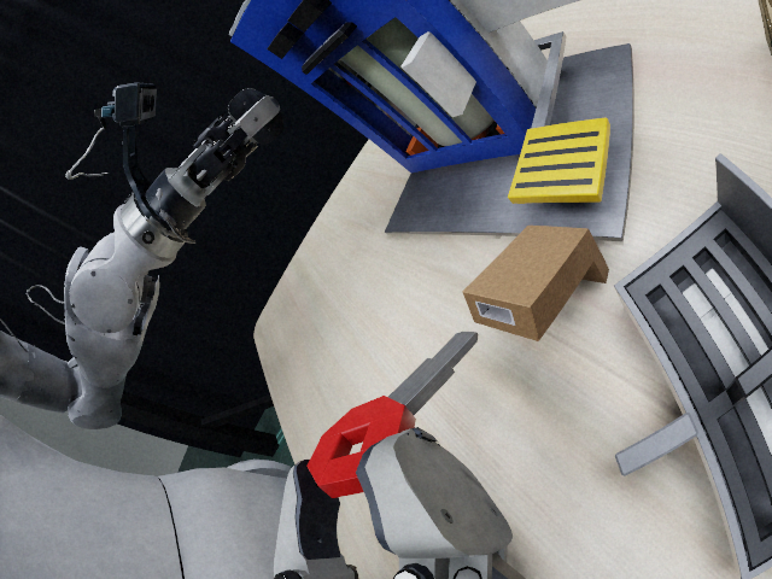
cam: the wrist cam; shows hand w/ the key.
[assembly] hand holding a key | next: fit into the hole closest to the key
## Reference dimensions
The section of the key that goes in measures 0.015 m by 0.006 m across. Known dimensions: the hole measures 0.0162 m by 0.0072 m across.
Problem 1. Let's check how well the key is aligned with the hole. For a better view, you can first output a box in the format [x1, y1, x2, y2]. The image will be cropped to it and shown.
[390, 250, 550, 410]
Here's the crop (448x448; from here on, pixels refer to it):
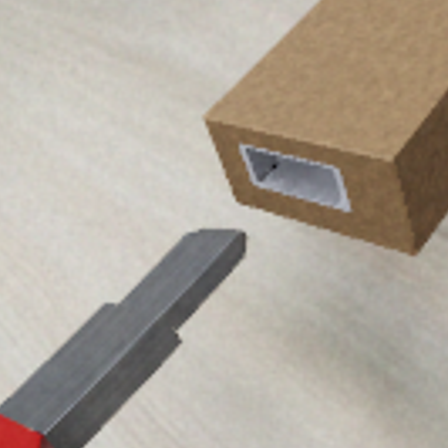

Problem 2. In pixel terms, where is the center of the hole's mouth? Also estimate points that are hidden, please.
(293, 177)

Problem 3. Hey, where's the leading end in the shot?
(226, 231)

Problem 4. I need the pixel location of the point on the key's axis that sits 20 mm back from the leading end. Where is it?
(141, 322)

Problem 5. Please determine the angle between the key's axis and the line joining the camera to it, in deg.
63

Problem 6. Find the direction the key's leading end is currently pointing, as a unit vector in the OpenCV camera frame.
[0.71, -0.60, 0.37]

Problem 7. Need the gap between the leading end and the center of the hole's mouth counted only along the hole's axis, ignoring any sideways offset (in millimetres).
6

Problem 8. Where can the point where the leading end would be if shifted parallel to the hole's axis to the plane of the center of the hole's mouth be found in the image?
(250, 206)

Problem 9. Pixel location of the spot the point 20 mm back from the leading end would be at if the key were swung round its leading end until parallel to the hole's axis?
(140, 321)

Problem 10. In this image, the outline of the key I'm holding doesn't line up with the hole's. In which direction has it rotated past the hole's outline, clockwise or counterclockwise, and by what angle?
Counterclockwise, 16°.

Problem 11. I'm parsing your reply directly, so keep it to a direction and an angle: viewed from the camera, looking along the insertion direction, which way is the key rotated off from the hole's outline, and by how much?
counterclockwise 16°

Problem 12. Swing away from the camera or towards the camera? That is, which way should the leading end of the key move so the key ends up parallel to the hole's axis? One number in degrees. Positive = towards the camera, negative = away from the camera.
0

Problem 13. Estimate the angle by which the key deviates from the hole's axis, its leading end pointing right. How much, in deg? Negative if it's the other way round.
-1

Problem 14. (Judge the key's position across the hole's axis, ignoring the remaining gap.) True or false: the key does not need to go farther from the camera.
True

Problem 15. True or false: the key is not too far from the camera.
False
